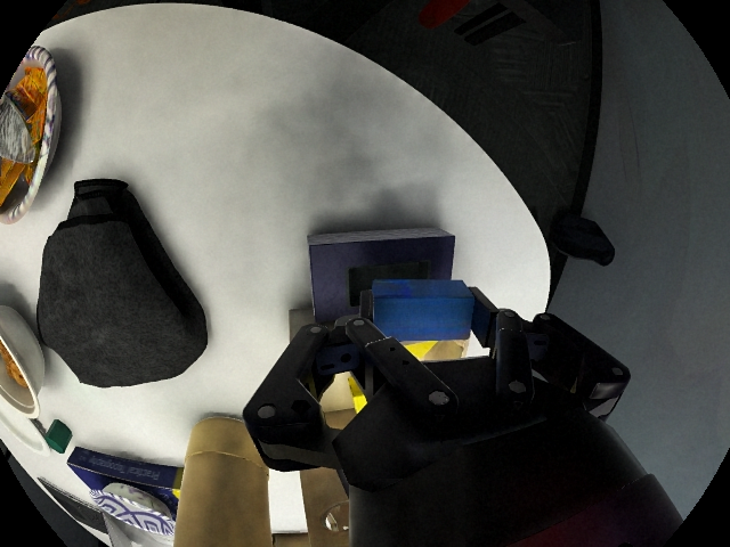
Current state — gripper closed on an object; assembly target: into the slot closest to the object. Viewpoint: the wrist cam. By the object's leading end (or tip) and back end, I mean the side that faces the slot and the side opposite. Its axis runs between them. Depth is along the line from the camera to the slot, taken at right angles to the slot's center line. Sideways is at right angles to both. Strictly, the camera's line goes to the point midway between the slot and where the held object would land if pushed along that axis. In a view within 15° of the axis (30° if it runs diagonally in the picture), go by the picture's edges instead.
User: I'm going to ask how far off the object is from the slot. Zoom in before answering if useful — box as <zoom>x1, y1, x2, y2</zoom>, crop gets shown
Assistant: <zoom>300, 200, 480, 380</zoom>
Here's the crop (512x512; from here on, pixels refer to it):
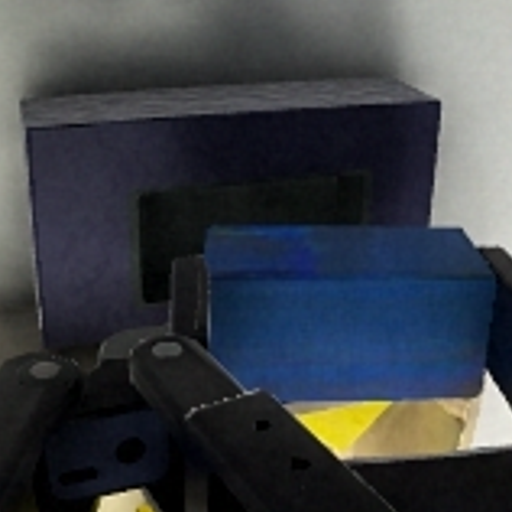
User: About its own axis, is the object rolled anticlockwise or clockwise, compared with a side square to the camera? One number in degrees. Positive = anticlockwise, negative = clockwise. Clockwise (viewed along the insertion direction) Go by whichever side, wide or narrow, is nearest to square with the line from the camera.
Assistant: -17
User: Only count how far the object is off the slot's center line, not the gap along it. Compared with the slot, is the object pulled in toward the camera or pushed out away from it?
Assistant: Pushed out
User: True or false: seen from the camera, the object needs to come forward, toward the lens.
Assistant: True
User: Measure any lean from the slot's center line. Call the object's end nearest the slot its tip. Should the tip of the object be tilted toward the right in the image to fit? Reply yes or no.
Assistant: no
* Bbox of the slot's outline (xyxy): [137, 173, 365, 304]
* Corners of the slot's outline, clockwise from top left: [137, 194], [365, 173], [356, 276], [140, 304]
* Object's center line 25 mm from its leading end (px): [349, 337]
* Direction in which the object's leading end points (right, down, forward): [0.06, -0.34, 0.94]
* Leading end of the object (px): [335, 284]
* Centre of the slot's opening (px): [255, 238]
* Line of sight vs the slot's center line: 30 deg
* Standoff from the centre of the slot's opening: 27 mm
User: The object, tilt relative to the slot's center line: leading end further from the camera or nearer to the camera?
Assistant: Further
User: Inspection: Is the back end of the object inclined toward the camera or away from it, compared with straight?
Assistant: The back end is inclined 13° toward the camera.
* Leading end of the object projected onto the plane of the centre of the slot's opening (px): [294, 238]
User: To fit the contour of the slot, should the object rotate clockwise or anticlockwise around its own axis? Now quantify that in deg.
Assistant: 0 deg
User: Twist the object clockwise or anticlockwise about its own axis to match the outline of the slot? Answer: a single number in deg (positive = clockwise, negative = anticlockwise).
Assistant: 0
